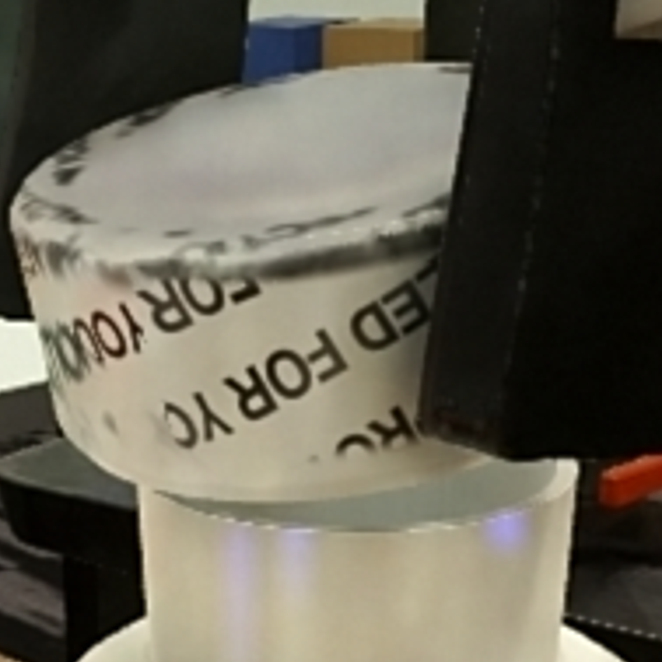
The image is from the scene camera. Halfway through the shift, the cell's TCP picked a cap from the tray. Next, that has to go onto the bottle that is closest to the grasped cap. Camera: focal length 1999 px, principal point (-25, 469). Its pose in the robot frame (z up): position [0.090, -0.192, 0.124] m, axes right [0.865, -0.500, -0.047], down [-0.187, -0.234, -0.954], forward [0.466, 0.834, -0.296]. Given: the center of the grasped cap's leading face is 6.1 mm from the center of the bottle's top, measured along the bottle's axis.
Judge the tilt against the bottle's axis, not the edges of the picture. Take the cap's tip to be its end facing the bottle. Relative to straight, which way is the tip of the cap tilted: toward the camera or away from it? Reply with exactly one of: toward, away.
away
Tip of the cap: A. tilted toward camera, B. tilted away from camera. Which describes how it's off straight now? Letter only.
B
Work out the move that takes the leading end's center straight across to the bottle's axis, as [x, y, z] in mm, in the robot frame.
[2.2, 0.3, 0.0]
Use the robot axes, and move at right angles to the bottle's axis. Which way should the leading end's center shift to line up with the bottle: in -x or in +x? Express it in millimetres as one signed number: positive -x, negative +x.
-2.2
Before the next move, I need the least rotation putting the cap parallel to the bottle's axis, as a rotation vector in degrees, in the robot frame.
[-2, 12, 0]
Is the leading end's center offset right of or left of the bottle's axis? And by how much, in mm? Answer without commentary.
Left, 1.5 mm
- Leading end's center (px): (331, 384)
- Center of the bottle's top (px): (352, 461)
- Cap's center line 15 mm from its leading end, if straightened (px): (332, 170)
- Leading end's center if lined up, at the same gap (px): (353, 378)
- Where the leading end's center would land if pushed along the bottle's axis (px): (330, 467)
